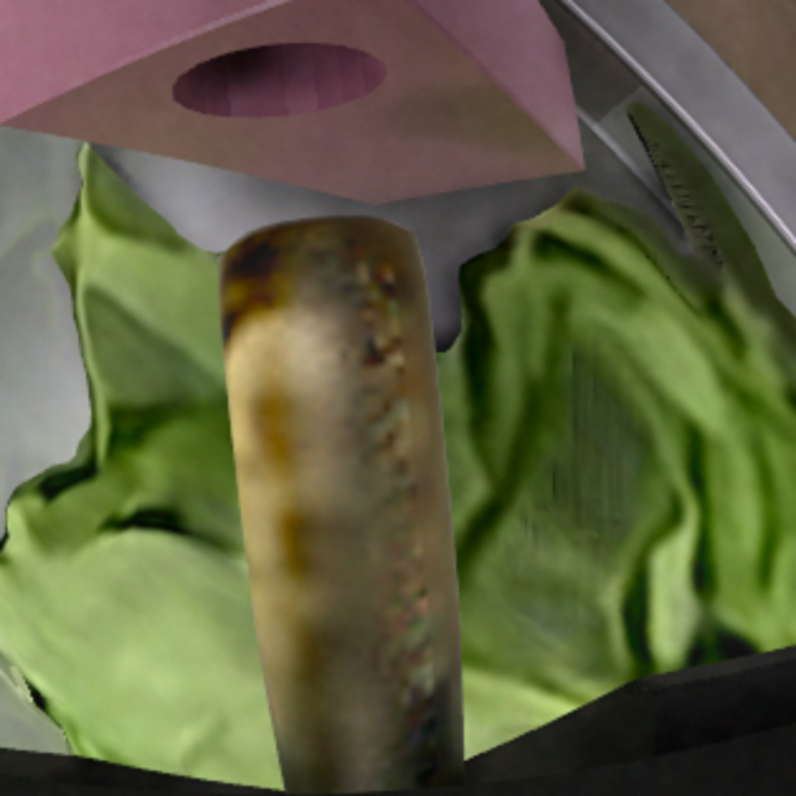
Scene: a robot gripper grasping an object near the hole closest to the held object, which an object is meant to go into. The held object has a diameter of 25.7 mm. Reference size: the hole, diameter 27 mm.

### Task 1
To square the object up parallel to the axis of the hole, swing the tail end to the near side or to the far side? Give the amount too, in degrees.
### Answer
5° to the far side
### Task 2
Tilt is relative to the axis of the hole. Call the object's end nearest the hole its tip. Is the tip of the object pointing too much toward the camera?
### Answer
No
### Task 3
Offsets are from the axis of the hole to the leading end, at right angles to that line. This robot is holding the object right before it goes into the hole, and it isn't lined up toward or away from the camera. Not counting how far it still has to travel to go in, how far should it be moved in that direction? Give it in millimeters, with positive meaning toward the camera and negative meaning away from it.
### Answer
+2.3 mm
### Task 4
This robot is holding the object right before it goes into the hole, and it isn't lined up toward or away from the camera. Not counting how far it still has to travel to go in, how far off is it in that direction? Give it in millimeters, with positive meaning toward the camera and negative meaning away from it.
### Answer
-2.3 mm
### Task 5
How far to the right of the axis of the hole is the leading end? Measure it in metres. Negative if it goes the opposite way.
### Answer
0.0028
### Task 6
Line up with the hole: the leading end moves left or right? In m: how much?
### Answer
0.0028 m left
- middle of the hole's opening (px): (279, 84)
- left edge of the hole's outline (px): (172, 98)
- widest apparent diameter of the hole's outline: 216 px
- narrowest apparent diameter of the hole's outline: 71 px
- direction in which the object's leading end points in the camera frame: [-0.11, -0.99, 0.04]
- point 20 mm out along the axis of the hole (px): (294, 239)
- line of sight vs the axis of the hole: 70°
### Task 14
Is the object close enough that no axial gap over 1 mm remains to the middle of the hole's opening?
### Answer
no
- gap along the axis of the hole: 0.0194 m
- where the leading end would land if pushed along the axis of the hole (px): (301, 88)
